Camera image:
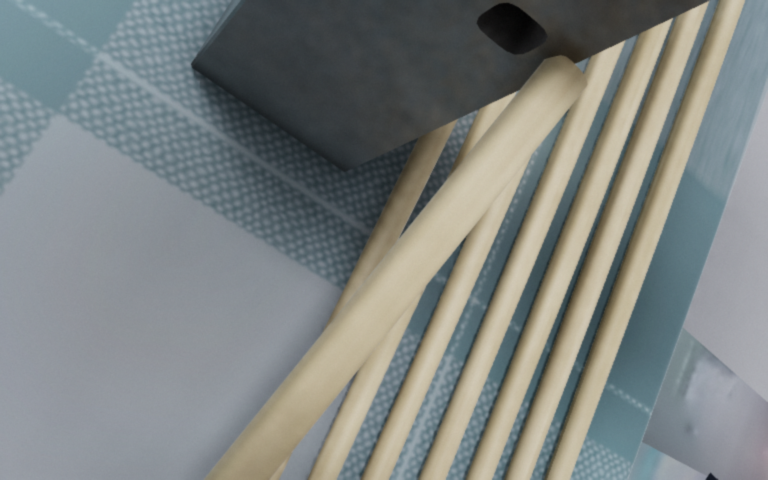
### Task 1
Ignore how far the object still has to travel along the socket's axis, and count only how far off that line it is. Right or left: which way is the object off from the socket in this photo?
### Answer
It's off to the right.

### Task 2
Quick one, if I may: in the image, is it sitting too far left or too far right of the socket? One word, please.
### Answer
right

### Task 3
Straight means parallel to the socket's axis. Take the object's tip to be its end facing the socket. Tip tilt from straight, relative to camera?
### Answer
12° toward the camera.

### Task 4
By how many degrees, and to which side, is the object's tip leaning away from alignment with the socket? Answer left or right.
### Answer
14 degrees, right

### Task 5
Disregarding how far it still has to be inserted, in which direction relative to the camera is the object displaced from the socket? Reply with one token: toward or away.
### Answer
away

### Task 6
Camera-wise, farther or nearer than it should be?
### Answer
Farther

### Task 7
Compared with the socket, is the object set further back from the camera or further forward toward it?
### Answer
Further back
